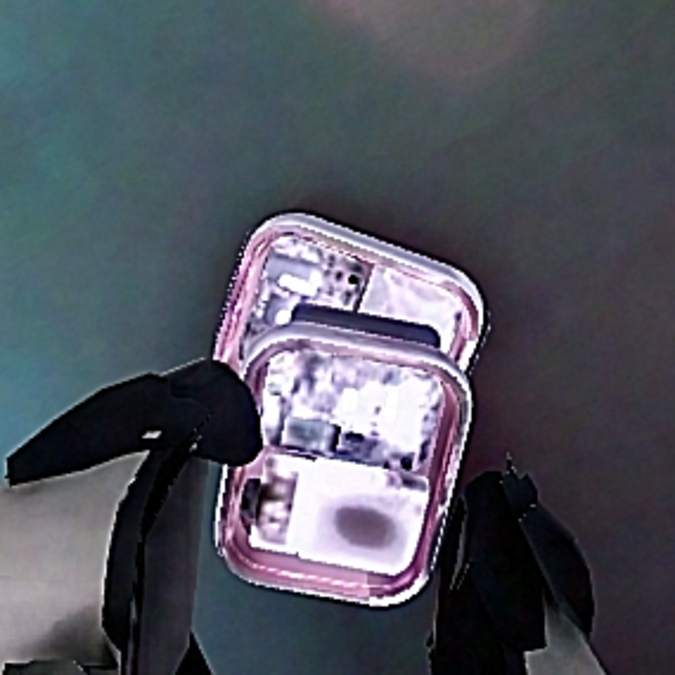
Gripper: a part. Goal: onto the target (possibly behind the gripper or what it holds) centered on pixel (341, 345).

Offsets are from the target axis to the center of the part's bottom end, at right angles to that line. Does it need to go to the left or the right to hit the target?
left

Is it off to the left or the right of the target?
right

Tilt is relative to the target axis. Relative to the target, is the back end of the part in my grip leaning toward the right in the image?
Yes

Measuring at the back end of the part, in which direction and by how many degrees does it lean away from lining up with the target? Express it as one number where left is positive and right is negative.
-8°

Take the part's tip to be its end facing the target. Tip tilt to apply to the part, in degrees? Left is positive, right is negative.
-8°

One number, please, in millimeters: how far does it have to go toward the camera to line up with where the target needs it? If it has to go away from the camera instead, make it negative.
+15.8 mm
